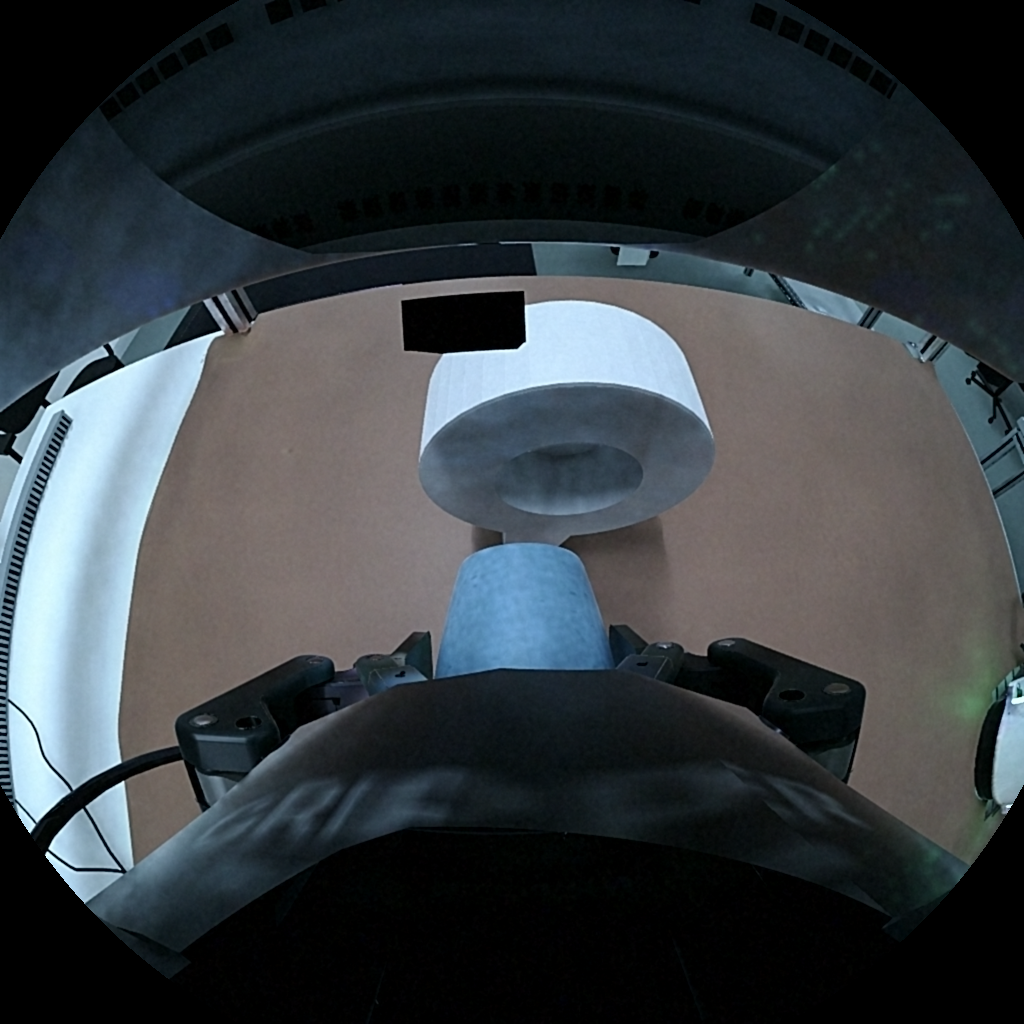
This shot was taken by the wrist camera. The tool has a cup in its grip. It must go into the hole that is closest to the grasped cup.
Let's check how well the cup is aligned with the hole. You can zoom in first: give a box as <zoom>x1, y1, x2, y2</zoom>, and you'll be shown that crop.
<zoom>330, 380, 750, 800</zoom>
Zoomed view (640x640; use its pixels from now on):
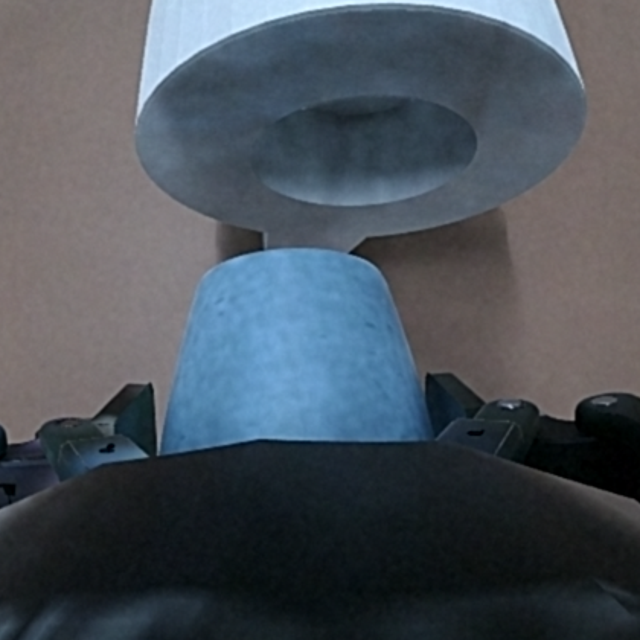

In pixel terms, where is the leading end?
(291, 287)

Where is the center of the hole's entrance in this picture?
(364, 159)

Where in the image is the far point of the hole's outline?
(361, 205)

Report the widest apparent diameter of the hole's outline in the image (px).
228

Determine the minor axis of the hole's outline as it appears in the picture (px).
109

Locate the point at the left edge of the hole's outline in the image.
(250, 165)

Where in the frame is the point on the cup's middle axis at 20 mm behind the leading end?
(293, 355)

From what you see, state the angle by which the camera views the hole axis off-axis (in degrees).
62.2

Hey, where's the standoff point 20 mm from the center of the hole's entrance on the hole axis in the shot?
(369, 218)

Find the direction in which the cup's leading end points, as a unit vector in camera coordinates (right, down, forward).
[-0.03, -0.85, 0.52]

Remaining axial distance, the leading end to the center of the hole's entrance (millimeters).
40.4 mm

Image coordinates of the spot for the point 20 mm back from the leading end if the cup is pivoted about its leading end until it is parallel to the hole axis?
(292, 357)

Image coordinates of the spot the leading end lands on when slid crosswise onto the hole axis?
(374, 285)

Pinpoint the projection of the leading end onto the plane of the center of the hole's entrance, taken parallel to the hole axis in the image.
(288, 161)

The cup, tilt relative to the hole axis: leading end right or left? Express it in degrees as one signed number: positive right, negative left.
-1.5

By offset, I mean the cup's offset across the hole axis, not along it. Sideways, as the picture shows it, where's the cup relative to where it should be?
Too far left

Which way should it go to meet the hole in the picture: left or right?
Right

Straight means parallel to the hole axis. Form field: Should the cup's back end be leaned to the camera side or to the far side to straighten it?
The back end should be leaned 7.0° to the far side.

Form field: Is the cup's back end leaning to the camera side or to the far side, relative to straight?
The back end leans 7.0° to the camera side.
